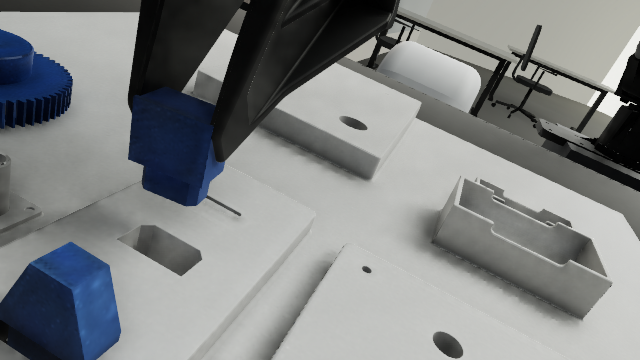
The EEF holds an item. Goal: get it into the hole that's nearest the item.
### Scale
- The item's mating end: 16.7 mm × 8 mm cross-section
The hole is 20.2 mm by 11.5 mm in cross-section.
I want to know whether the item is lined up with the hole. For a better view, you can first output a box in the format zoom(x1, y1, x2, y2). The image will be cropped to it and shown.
zoom(70, 50, 320, 300)
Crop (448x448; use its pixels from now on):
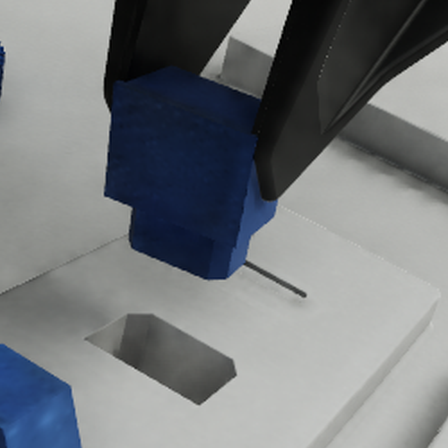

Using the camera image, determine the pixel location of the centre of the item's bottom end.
(183, 253)

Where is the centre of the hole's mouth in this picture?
(167, 352)

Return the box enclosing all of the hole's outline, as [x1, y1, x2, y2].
[86, 313, 234, 403]

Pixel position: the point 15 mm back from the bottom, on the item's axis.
(197, 166)

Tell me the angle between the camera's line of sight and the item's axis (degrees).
56 degrees

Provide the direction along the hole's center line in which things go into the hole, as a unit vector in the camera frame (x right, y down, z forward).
[-0.34, 0.83, 0.44]

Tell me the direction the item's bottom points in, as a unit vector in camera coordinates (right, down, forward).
[-0.28, 0.84, 0.47]

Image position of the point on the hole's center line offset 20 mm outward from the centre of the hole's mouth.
(194, 241)

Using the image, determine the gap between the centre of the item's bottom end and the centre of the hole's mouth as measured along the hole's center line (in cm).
1.2 cm

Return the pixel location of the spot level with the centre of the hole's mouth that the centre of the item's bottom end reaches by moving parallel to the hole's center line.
(169, 314)

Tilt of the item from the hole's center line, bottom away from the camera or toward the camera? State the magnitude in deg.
Away, 1 degree

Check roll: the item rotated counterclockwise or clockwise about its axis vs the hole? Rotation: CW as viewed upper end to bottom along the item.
Counterclockwise

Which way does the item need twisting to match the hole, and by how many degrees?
Clockwise, 5°

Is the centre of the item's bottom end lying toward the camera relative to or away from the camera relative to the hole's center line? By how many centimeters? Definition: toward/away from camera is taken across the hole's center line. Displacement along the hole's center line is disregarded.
Away, 0.9 cm

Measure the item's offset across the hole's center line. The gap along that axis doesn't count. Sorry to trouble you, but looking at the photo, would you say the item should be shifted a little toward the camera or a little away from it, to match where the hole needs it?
toward
